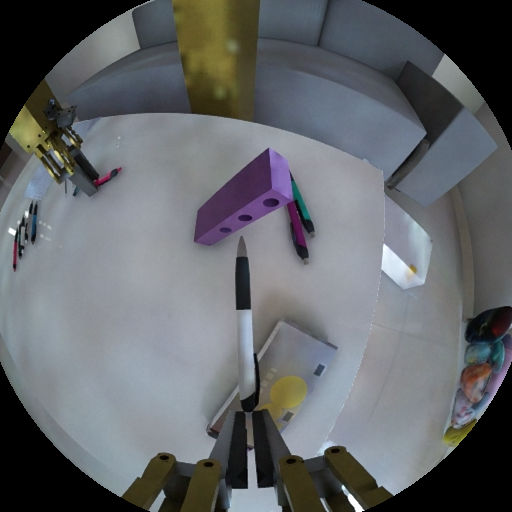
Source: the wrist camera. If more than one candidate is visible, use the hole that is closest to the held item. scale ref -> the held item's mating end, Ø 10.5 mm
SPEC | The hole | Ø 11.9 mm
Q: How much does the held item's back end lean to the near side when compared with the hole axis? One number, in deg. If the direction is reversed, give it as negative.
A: 0

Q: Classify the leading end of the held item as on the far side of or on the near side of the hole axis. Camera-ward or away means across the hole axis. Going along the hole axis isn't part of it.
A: near side

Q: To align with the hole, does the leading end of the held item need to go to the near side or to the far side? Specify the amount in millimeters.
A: far side, 5 mm
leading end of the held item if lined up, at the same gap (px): [244, 238]

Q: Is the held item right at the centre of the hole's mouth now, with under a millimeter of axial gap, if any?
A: no
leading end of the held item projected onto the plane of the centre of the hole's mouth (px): [242, 215]
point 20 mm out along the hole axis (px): [244, 240]
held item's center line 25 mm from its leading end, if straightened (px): [241, 268]
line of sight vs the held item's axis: 67 deg
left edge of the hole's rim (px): [237, 218]
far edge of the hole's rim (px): [245, 221]
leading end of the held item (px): [241, 236]
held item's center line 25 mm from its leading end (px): [242, 268]
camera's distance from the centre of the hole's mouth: 15.9 cm

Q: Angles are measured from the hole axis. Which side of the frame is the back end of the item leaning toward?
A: Right

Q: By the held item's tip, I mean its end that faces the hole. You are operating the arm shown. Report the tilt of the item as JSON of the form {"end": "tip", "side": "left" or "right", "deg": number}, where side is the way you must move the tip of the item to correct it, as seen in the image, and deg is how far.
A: {"end": "tip", "side": "right", "deg": 2}
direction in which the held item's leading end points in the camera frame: [-0.04, -0.95, 0.30]
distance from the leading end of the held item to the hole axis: 6 mm
